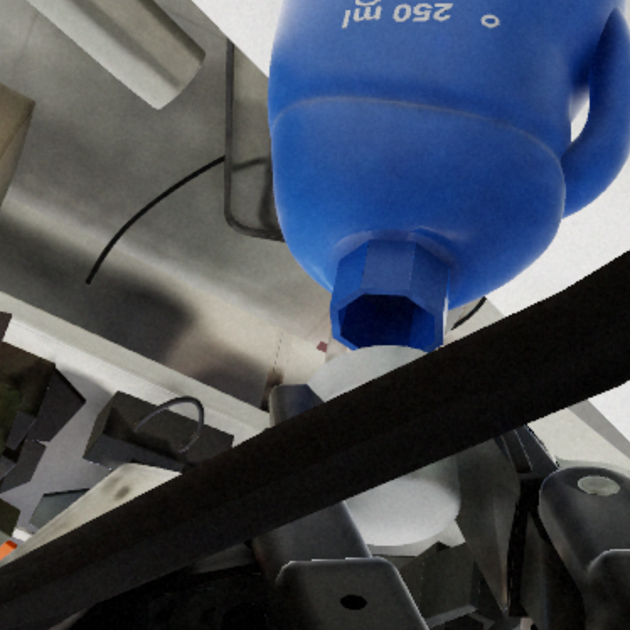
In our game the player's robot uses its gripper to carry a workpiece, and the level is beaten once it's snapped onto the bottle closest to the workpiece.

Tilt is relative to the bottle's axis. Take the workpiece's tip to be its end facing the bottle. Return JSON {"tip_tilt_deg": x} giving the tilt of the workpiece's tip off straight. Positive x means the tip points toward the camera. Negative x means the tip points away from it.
{"tip_tilt_deg": -4}
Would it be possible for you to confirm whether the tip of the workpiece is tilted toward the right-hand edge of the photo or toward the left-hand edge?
It is tilted toward the left-hand edge.
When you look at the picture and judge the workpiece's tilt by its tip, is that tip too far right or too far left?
The tip is too far left.
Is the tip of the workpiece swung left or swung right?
It's swung left.
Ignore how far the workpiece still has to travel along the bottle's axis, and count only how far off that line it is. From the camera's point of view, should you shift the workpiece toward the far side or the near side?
The near side
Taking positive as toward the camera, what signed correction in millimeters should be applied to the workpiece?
+4.1 mm
